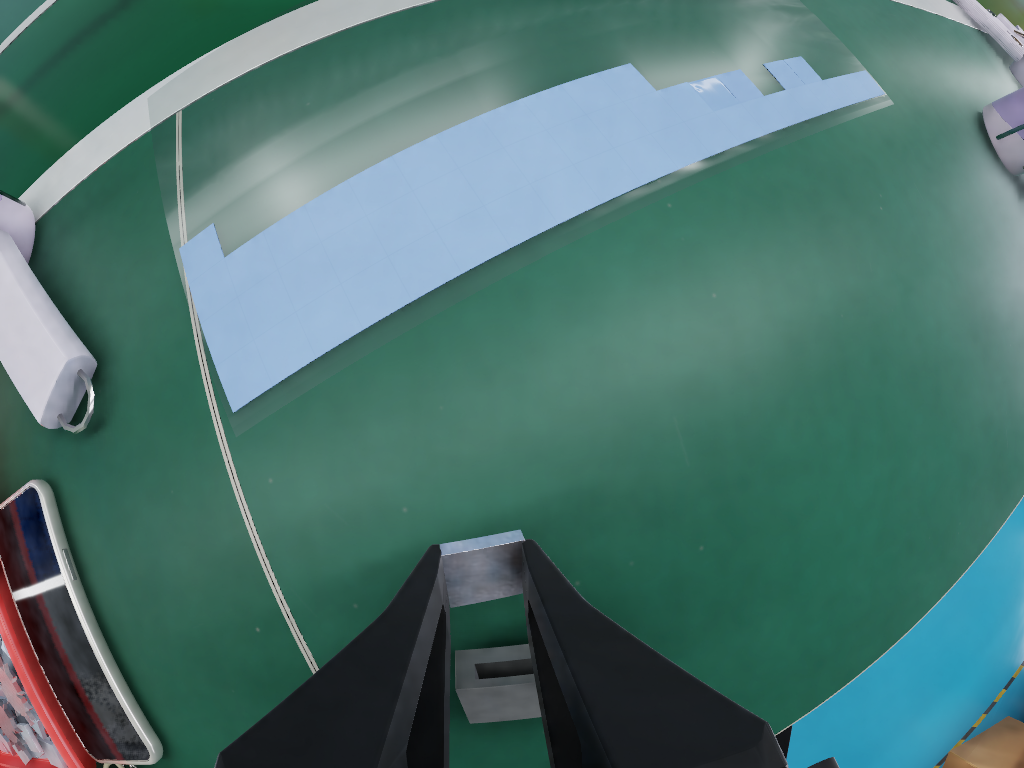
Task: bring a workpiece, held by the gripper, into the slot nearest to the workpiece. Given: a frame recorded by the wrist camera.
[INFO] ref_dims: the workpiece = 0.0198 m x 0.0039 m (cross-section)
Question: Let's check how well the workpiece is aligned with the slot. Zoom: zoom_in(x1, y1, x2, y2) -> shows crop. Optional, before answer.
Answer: zoom_in(410, 510, 610, 710)
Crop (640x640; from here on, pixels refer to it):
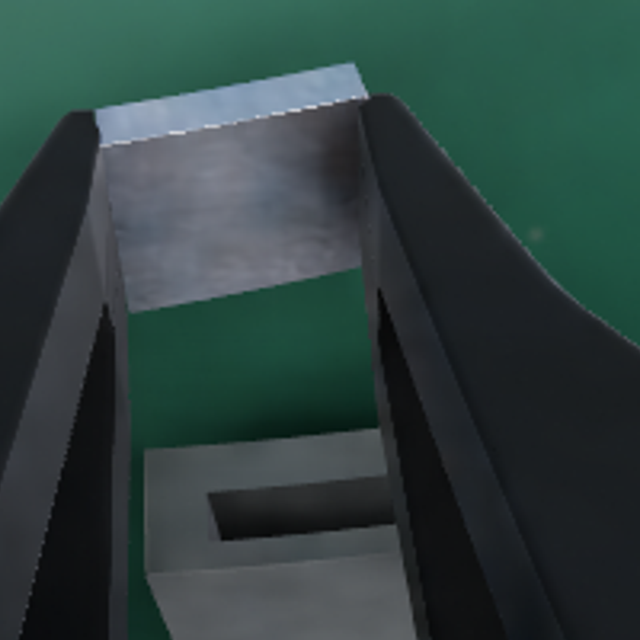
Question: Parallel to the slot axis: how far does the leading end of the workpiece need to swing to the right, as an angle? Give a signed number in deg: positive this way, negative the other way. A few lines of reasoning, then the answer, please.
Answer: Leading end at [245, 273]
10 mm back along its center line: [238, 193]
If it were straight, that would be at [230, 196]
The difference has a component of 8.3 px to the right
At about 13.05 px/mm, that's 8.3 / 13.05 = 0.6 mm
Its rear end leans asin(0.6 / 10) = 3° that way, so its leading end points to the left
Answer: 3
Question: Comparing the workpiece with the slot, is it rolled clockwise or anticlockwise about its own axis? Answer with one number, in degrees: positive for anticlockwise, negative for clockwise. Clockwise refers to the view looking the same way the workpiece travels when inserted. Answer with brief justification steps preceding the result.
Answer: Across its leading end, its midline runs from [125, 295] to [362, 248]
Matched to the slot, that would run from [123, 279] to [367, 264]
So it's rolled about 11° anticlockwise
Answer: 11
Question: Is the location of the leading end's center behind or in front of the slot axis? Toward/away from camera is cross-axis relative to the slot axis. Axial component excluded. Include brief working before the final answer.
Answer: Leading end at [245, 273], slot at [321, 507]
Gap along the axis ≈ 31.6 mm
Pushed straight in, it lands at [283, 461]
Its miss has a component of 51.7 px away from the viewer
Scale that way ≈ 8.68 px/mm
Offset = 51.7 / 8.68 = 6.0 mm
Answer: Behind
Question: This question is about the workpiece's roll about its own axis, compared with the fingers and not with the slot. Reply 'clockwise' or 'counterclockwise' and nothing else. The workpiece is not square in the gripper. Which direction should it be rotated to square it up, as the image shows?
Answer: clockwise
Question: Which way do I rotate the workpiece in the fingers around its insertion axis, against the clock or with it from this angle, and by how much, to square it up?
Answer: With the clock, 10°
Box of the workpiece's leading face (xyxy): [121, 231, 369, 314]
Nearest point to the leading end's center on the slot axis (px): [289, 324]
